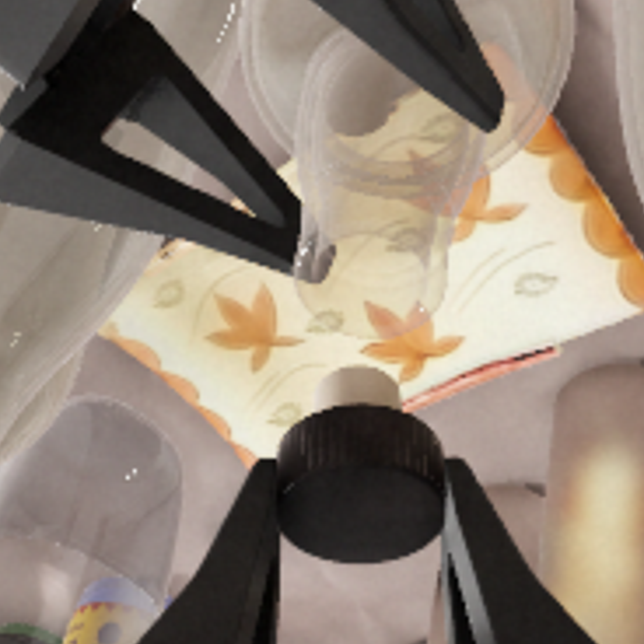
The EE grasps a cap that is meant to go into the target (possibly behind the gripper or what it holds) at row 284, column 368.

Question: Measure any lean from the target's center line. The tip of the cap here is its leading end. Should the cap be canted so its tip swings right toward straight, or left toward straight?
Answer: Right

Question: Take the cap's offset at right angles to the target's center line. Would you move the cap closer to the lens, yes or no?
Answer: Yes

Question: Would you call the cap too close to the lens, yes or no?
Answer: No
